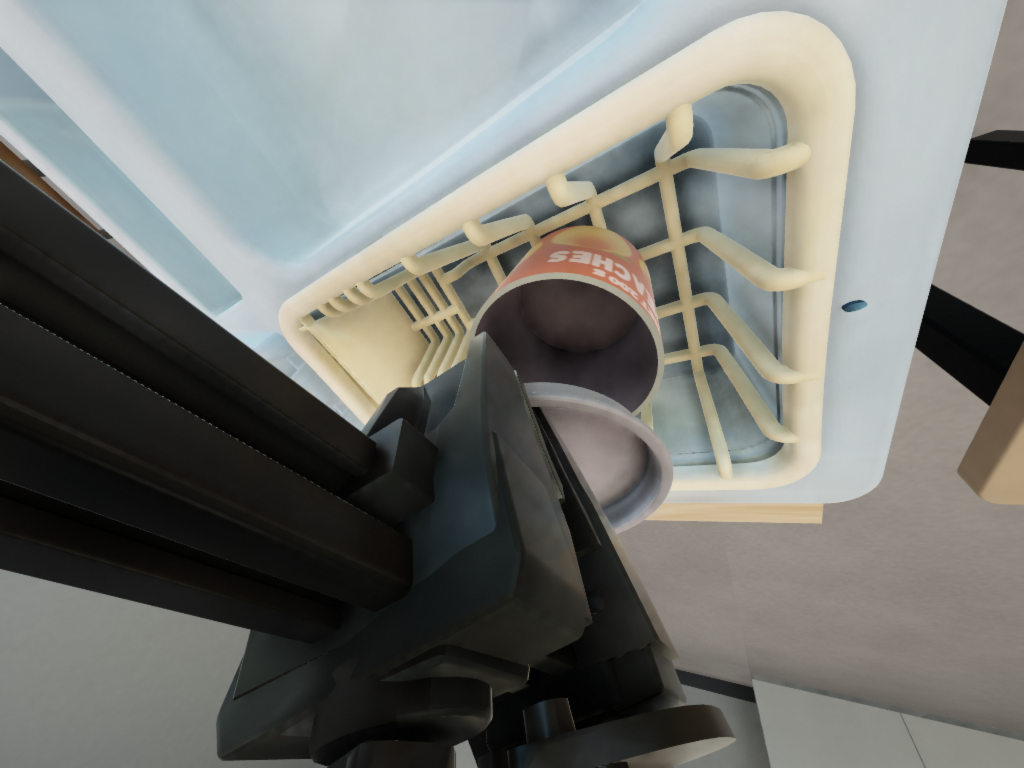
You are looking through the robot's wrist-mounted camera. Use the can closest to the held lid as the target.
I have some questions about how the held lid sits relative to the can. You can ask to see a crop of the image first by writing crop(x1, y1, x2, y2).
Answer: crop(290, 230, 710, 650)
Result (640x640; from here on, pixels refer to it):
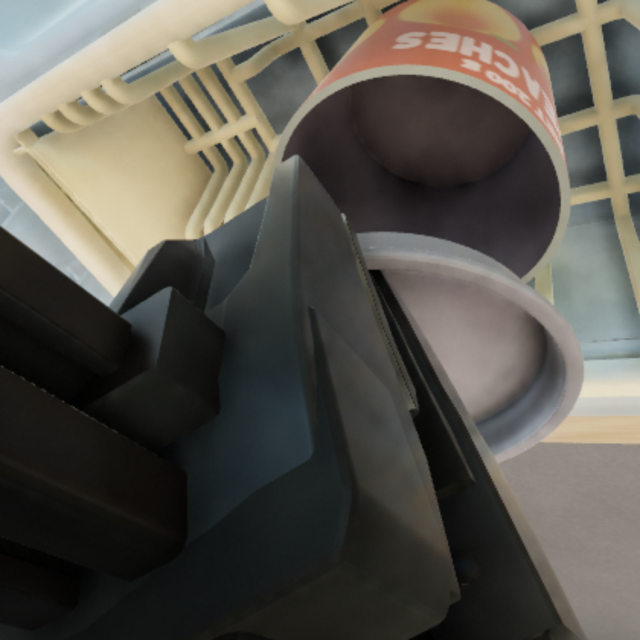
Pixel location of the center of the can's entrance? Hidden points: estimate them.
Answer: (408, 210)
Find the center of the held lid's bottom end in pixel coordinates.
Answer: (382, 354)
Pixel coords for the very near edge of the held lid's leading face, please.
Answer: (414, 233)
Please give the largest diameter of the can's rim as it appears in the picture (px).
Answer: 283
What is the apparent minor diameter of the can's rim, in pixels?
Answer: 227
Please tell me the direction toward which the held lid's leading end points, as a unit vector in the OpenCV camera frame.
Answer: [0.07, -0.63, 0.77]
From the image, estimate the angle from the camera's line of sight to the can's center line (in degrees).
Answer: 37.5
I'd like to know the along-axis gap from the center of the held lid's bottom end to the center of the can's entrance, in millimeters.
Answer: 30
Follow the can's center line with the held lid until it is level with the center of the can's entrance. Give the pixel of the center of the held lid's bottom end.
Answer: (408, 251)
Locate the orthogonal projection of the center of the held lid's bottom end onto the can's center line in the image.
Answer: (380, 311)
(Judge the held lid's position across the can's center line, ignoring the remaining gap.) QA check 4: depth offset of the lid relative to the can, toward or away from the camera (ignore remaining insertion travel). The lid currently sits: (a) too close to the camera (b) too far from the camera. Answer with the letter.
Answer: b
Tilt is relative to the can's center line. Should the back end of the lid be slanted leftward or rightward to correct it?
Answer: It should be slanted leftward.
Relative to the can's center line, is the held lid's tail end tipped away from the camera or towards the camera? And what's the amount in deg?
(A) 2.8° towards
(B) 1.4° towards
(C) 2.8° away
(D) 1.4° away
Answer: A
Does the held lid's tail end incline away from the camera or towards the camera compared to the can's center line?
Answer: Towards
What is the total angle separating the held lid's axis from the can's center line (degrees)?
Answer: 12.1
